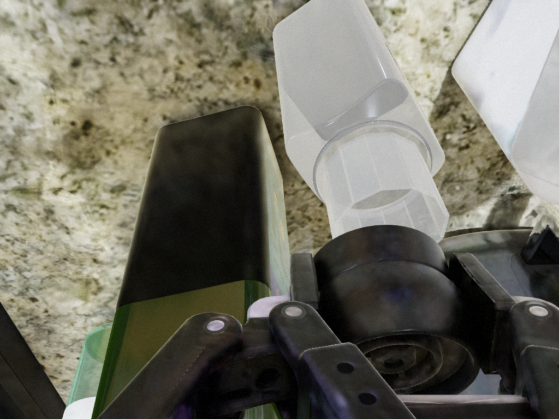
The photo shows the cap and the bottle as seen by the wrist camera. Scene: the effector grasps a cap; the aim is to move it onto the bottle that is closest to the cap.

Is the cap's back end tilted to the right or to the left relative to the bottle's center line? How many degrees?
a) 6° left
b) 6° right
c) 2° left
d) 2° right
c
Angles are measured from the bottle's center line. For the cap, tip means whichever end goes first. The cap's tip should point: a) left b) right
a
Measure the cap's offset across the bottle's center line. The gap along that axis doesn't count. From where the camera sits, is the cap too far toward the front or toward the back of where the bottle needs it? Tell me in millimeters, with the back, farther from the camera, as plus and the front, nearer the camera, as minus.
+4.8 mm
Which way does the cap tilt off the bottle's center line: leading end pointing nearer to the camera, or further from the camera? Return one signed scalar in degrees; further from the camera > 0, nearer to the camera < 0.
0
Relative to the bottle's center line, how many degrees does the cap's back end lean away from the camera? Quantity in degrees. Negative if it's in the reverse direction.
0
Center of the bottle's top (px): (390, 230)
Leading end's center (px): (375, 272)
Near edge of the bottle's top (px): (379, 188)
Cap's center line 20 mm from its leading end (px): (385, 321)
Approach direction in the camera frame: [-0.06, -0.66, 0.74]
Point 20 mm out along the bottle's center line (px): (404, 272)
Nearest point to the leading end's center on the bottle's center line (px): (398, 257)
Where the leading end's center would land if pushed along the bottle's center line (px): (368, 245)
